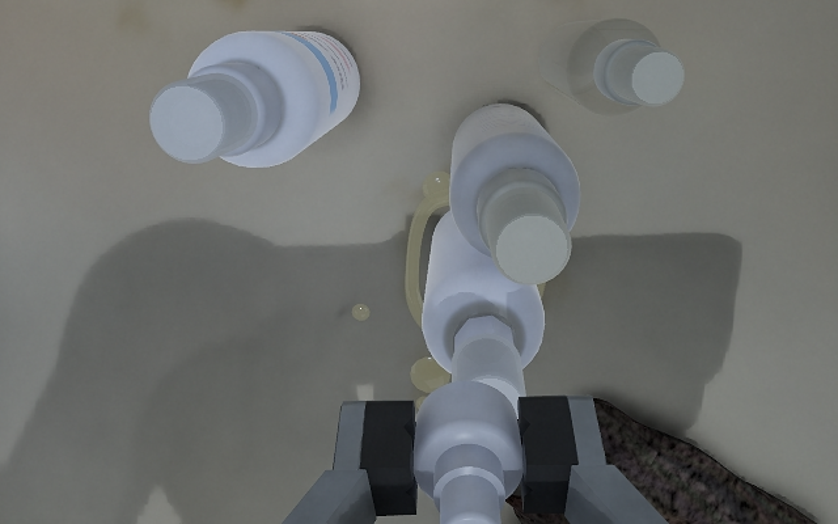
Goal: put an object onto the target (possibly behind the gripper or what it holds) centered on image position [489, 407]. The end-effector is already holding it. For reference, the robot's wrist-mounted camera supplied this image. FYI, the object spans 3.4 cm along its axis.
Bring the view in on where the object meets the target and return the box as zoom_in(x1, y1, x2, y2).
zoom_in(290, 284, 530, 524)
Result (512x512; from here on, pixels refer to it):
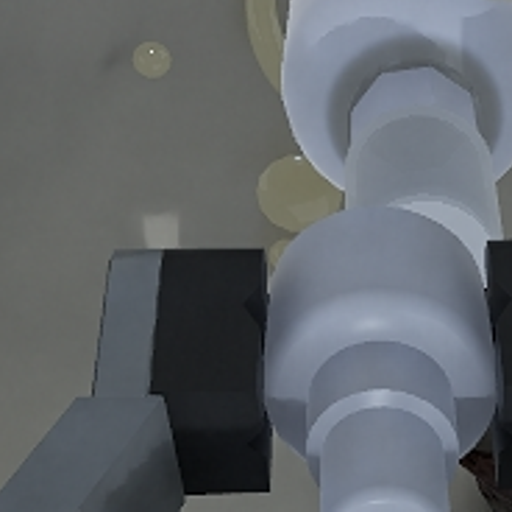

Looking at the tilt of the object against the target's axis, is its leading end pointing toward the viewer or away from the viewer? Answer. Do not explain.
Toward

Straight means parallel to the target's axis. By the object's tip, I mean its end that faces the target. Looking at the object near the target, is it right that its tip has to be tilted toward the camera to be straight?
No

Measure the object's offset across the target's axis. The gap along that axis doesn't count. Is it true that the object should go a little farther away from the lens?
Yes

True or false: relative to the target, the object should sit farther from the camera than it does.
True

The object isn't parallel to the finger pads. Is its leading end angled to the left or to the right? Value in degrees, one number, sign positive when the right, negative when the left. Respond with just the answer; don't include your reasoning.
0

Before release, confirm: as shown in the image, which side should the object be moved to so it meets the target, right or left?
Right
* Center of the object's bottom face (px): x=376, y=300
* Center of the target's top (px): x=425, y=264
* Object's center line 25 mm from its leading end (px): x=383, y=469
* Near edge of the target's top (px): x=422, y=195
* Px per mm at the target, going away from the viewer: 8.2
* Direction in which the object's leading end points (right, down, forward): [0.04, -0.36, 0.93]
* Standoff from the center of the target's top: 12.2 mm
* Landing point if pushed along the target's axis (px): x=375, y=241
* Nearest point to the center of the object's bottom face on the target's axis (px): x=430, y=325
